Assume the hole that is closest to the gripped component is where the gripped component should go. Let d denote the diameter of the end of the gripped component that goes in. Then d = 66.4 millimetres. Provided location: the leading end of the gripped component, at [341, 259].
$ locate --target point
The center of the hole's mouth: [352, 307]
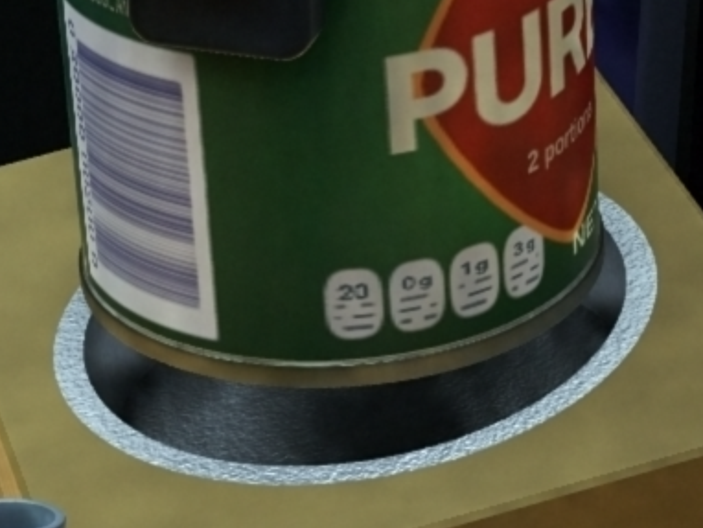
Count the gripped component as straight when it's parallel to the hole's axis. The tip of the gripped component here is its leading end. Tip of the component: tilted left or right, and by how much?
Left by 6°
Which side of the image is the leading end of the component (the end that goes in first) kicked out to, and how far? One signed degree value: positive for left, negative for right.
6°
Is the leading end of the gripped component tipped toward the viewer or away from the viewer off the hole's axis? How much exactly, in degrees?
Toward, 3°
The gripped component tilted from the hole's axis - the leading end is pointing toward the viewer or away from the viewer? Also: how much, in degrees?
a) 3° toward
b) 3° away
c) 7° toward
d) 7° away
a
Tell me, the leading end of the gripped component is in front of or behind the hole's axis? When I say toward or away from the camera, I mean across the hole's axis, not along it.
Behind
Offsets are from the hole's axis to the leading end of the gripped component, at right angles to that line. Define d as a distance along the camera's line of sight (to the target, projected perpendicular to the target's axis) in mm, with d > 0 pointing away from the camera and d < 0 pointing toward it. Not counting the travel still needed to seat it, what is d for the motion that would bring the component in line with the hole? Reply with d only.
-4.4
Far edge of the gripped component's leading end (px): [320, 145]
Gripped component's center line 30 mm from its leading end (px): [327, 43]
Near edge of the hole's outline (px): [379, 458]
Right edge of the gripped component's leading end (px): [602, 235]
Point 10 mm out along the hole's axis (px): [340, 240]
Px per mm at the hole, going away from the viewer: 4.2
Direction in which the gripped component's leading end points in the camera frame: [0.07, 0.89, 0.46]
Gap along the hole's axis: 4.6 mm
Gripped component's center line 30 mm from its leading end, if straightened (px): [305, 52]
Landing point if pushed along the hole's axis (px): [347, 290]
